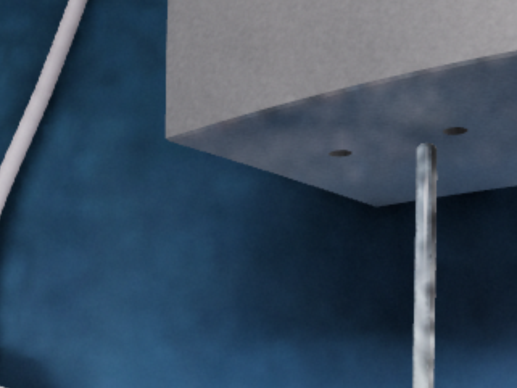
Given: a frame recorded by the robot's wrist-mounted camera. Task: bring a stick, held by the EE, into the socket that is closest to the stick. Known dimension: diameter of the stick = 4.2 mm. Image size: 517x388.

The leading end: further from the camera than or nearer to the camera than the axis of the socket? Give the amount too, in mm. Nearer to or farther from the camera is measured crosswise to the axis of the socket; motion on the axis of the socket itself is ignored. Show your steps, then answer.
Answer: Leading end at (427, 144), socket at (455, 131)
Gap along the axis ≈ 3.8 mm
Pushed straight in, it lands at (425, 128)
Its miss has a component of 4.9 px nearer to the camera
Scale that way ≈ 1.38 px/mm
Offset = 4.9 / 1.38 = 3.6 mm
So: 3.6 mm nearer

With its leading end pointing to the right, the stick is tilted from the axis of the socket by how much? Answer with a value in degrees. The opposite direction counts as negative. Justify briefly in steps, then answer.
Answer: Leading end at (427, 144)
30 mm back along its center line: (424, 283)
If it were straight, that would be at (435, 284)
The difference has a component of 10.7 px to the left
At about 4.88 px/mm, that's 10.7 / 4.88 = 2.2 mm
Its back end leans asin(2.2 / 30) = 4° that way, so its leading end points to the right
So: 4

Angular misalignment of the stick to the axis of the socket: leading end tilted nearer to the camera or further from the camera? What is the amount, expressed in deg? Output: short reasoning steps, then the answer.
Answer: If it were straight, the stick would be seen about 74° from end-on
It's seen about 70° from end-on
Its back end leans 74 - 70 = 4° nearer to the camera, so its leading end points further from the camera
So: 4 deg further
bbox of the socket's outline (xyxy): [442, 127, 467, 134]
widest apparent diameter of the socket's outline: 25 px
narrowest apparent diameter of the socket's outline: 7 px
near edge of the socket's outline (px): (454, 127)
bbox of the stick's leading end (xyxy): [416, 141, 437, 148]
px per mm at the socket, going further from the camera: 1.4
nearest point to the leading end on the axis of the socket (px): (456, 147)
